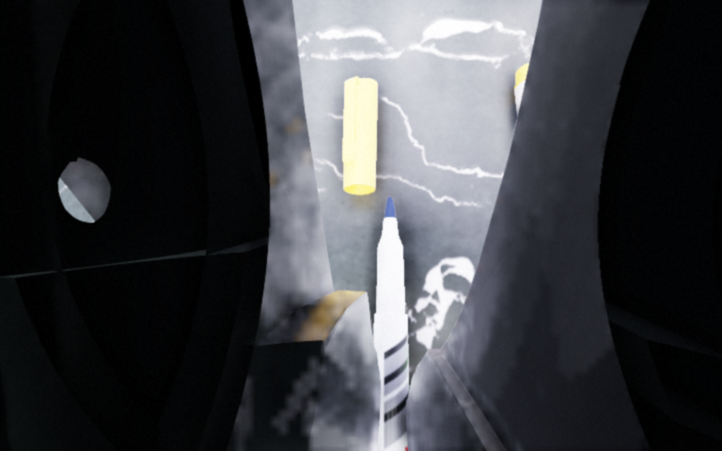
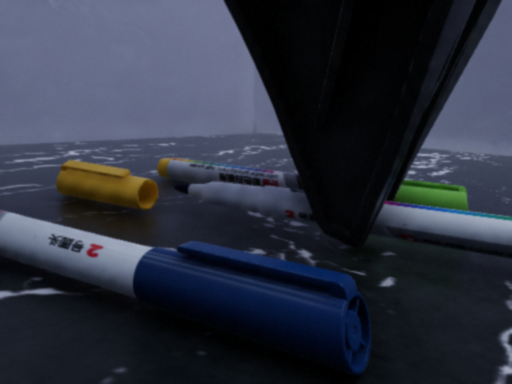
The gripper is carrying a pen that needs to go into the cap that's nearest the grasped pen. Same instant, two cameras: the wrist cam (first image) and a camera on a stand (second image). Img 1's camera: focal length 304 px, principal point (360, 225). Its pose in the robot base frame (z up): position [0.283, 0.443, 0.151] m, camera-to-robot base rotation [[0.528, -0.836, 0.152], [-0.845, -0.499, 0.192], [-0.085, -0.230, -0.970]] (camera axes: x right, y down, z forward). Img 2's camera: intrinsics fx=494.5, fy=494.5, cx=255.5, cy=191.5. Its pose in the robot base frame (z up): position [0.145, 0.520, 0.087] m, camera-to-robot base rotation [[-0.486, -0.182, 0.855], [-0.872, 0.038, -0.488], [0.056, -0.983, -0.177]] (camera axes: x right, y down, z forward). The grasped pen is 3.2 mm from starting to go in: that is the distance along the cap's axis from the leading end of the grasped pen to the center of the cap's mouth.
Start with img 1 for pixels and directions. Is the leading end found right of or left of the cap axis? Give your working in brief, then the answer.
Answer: Leading end at (389, 196), cap at (359, 189)
Gap along the axis ≈ 3.2 mm
Pushed straight in, it lands at (389, 187)
Its miss has a component of 30.5 px right
Scale that way ≈ 2.99 px/mm
Offset = 30.5 / 2.99 = 10.2 mm
=> Right
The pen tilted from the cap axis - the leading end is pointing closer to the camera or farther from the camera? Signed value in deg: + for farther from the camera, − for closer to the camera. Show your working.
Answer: If it were straight, the pen would be seen about 72° from end-on
It's seen about 71° from end-on
Its tail end leans 72 - 71 = 1° closer to the camera, so its leading end points farther from the camera
=> 1
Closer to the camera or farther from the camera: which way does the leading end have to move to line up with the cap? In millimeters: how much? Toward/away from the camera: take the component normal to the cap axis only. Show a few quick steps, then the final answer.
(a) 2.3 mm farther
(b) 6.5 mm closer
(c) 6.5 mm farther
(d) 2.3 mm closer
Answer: Img 1: leading end at (389, 196), cap at (359, 189)
Img 2: leading end at (174, 187), cap at (148, 194)
Let g be the gap along the axis, d the offset away from img 1's camera, and s the offset to the right in img 1
s ≈ 10.2 mm
In img 1 it looks 2.0 mm out along the axis: 0.94 g + 0.34 d - 0.02 s = 2.0
In img 2 it looks -4.4 mm across the axis (down is positive): 0.98 d - 0.21 s = -4.4
Solving: g = 3.2 mm, d = -2.3 mm
=> a
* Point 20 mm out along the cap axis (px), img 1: (358, 248)
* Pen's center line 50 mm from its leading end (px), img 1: (391, 361)
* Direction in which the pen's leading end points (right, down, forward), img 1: [0.02, -0.97, 0.24]
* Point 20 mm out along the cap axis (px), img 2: (194, 203)
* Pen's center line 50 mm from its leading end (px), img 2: (301, 206)
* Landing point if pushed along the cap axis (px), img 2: (167, 185)
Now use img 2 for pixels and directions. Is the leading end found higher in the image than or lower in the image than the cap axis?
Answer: Higher
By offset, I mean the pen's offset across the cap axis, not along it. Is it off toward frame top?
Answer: Yes
